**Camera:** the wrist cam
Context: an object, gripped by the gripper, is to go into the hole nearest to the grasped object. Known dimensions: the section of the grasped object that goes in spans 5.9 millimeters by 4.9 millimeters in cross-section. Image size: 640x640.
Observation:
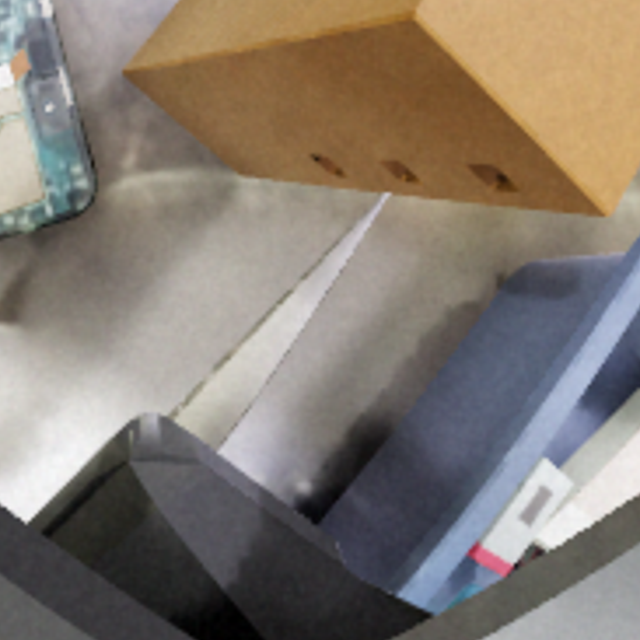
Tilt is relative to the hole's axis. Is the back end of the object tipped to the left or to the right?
left

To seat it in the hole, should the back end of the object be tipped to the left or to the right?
right

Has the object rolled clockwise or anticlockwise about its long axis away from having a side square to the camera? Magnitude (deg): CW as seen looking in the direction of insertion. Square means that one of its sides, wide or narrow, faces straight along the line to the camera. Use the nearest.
Can't tell exactly from this view: somewhere between 34 degrees clockwise and 11 degrees anticlockwise. A closer look or another angle would help.

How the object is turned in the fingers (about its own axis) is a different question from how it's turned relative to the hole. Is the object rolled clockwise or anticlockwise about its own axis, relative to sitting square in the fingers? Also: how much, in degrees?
Hard to tell from this view: probably between 25 degrees clockwise and 20 degrees anticlockwise. A closer look or another angle would help.

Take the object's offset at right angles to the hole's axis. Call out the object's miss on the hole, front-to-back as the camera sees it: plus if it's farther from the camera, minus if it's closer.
+4 mm

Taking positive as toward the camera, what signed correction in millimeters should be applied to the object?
+4 mm

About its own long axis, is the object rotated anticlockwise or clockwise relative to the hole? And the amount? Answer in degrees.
Unclear from this view: probably between 8 degrees clockwise and 37 degrees anticlockwise. A closer look or another angle would help.

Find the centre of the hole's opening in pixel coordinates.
(399, 171)

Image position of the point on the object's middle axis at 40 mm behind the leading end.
(228, 389)

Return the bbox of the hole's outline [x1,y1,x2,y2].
[375, 158, 424, 184]

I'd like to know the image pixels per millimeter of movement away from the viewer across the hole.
1.8

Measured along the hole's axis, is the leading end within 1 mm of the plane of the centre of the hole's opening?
no

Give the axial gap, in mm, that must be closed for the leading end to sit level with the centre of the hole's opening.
3 mm

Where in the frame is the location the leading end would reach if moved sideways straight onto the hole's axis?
(389, 186)

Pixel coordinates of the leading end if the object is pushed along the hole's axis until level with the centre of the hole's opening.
(396, 177)
